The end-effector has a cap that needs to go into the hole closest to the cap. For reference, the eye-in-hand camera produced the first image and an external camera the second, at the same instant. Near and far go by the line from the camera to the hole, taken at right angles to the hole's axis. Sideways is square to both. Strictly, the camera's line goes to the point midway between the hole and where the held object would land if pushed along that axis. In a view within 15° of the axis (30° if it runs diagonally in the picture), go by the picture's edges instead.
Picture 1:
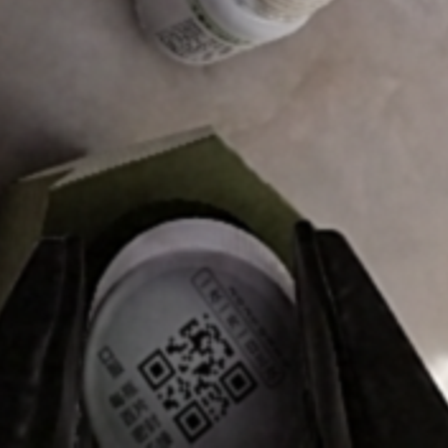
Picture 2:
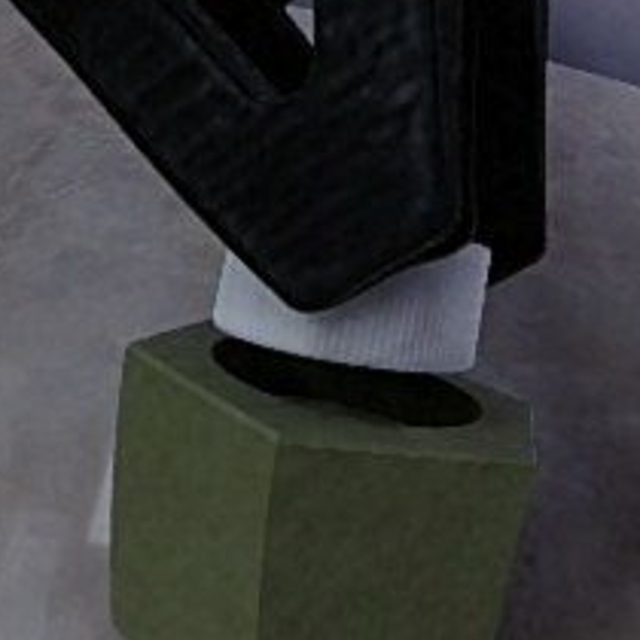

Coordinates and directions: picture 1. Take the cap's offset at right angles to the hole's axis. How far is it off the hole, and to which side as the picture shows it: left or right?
2.3 mm to the right
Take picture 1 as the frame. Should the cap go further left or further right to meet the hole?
left
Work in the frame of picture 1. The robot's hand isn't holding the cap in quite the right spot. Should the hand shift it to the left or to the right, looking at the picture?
It should shift it to the left.
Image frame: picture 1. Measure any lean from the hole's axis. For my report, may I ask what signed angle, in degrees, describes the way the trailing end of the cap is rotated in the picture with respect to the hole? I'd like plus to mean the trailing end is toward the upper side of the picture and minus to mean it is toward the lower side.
-4.7°
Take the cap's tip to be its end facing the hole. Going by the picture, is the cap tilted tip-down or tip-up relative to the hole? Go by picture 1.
tip-up
